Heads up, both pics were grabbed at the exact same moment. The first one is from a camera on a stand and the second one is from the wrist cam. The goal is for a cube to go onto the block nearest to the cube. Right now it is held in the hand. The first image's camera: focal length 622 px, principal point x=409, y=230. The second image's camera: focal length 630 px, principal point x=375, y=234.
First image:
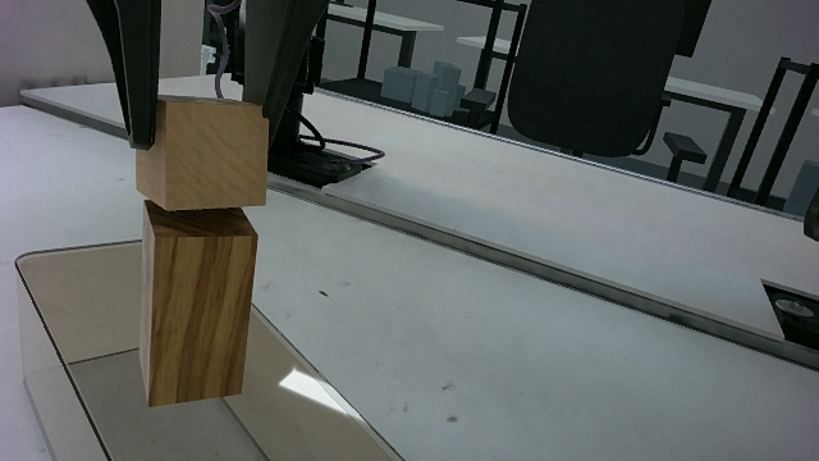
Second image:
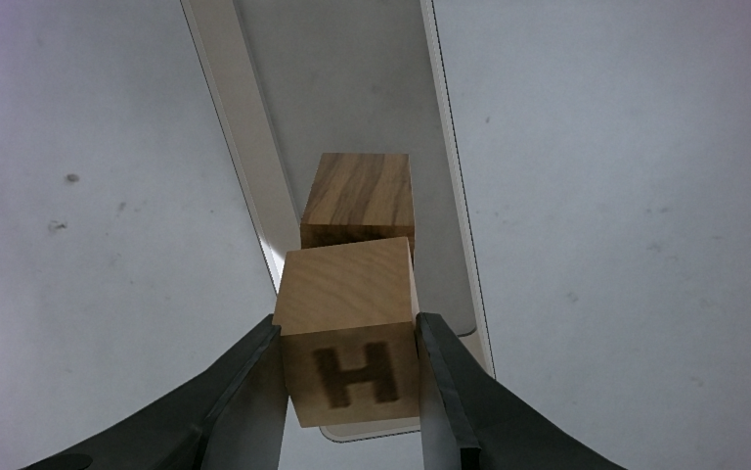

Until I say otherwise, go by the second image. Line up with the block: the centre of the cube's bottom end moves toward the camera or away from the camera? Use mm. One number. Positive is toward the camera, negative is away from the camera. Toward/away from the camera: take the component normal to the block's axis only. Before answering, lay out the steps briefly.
The second image: leading end at x=356, y=289, block at x=357, y=275
The first image: leading end at x=200, y=198, block at x=199, y=216
Let g be the gap along the axis, d the offset away from the second image's camera, and s the offset to the right in the second image
s ≈ 0.1 mm
In the second image it looks 3.5 mm out along the axis: 0.49 g + 0.87 d = 3.5
In the first image it looks 5.6 mm out along the axis: 0.92 g + 0.38 d - 0.04 s = 5.6
Solving: g = 5.8 mm, d = 0.8 mm
Answer: 0.8
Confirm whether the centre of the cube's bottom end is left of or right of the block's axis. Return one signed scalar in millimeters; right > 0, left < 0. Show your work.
Leading end at x=356, y=289, block at x=357, y=275
Gap along the axis ≈ 5.7 mm
Pushed straight on, it lands at x=357, y=278
Its miss has a component of 0.5 px right
Scale that way ≈ 3.84 px/mm
Offset = 0.5 / 3.84 = 0.1 mm
Answer: 0.1
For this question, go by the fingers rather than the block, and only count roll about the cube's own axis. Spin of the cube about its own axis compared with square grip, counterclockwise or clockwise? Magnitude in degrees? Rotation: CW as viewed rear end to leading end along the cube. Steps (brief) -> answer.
Across its leading end, its midline runs from x=299, y=296 to x=414, y=282
Square in the fingers, that would run from x=298, y=289 to x=415, y=290
So it's rolled about 9° counterclockwise
Answer: counterclockwise, 9°
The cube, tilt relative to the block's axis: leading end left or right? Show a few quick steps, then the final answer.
Leading end at x=356, y=289
20 mm back along its center line: x=354, y=347
If it were straight, that would be at x=352, y=334
The difference has a component of 2.6 px right
At about 4.45 px/mm, that's 2.6 / 4.45 = 0.6 mm
Its rear end leans asin(0.6 / 20) = 2° that way, so its leading end points left
Answer: left
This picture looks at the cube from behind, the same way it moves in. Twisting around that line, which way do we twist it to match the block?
Clockwise.
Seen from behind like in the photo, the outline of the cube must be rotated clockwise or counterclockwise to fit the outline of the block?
clockwise
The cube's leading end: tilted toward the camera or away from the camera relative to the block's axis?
toward
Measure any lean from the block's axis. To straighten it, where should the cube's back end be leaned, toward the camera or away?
It should be leaned toward the camera.
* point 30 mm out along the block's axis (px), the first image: x=206, y=121
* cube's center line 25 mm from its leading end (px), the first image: x=201, y=115
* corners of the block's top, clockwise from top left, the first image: x=142, y=198, x=237, y=199, x=259, y=235, x=154, y=237
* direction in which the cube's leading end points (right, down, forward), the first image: [-0.09, 0.97, 0.23]
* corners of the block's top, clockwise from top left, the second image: x=298, y=223, x=416, y=225, x=412, y=324, x=303, y=322
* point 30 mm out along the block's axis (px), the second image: x=351, y=342
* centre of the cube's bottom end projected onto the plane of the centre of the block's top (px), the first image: x=199, y=215
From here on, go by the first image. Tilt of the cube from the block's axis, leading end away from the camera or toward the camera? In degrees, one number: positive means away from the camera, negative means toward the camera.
-10
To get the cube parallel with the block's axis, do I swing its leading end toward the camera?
no
